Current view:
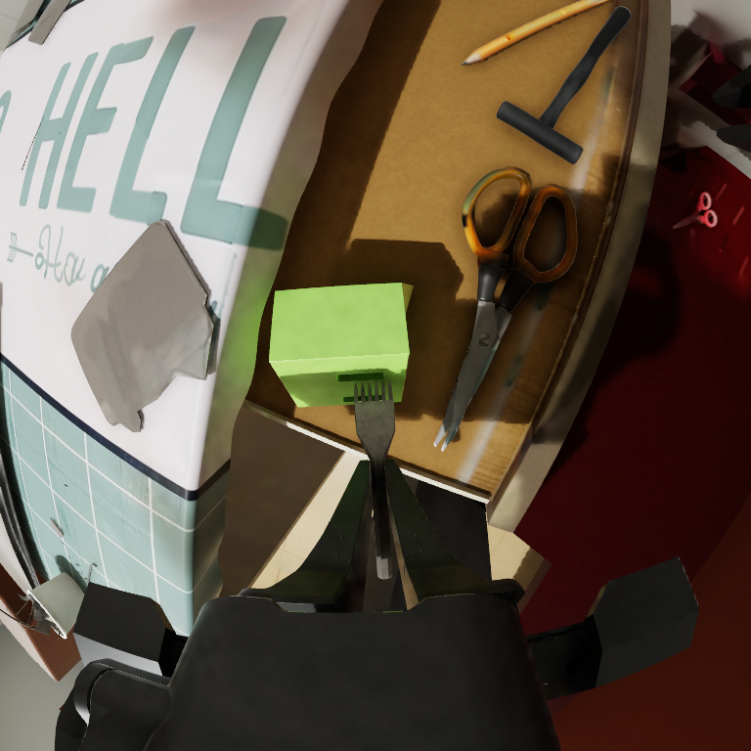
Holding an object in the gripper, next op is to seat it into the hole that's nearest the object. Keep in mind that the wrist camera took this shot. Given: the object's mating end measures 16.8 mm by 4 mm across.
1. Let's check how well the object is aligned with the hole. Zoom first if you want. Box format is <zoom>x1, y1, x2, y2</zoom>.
<zoom>260, 330, 460, 530</zoom>
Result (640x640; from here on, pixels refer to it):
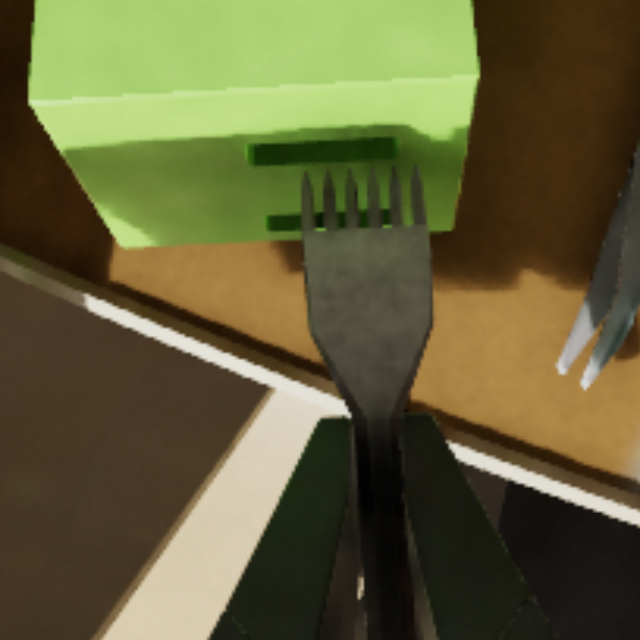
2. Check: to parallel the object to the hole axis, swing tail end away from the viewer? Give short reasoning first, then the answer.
If it were straight, the object would be seen about 68° from end-on
It's seen about 86° from end-on
Its tail end leans 86 - 68 = 18° away from the viewer, so its leading end points toward the viewer
Answer: No
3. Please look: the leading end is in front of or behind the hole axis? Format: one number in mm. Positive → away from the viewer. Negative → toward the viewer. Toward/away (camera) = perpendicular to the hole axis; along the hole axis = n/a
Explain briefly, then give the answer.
Leading end at [360, 168], hole at [322, 152]
Gap along the axis ≈ 2.9 mm
Pushed straight in, it lands at [359, 148]
Its miss has a component of 1.9 px toward the viewer
Scale that way ≈ 2.9 px/mm
Offset = 1.9 / 2.9 = 0.7 mm
Answer: -0.7
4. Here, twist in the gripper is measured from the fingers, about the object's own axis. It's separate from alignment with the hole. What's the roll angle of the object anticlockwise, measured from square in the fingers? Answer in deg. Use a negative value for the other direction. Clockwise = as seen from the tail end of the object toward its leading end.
-5
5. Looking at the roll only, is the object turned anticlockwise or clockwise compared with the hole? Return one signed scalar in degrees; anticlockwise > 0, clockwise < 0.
-3
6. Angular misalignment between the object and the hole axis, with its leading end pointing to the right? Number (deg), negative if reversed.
-1
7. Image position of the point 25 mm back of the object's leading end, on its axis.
[372, 356]
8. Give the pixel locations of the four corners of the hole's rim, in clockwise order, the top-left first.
[242, 145], [399, 136], [398, 158], [248, 167]
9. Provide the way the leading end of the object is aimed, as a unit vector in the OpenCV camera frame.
[-0.06, -0.99, 0.08]
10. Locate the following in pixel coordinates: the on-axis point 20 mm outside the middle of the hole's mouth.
[328, 295]
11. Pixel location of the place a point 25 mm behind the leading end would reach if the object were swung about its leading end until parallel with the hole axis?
[371, 352]
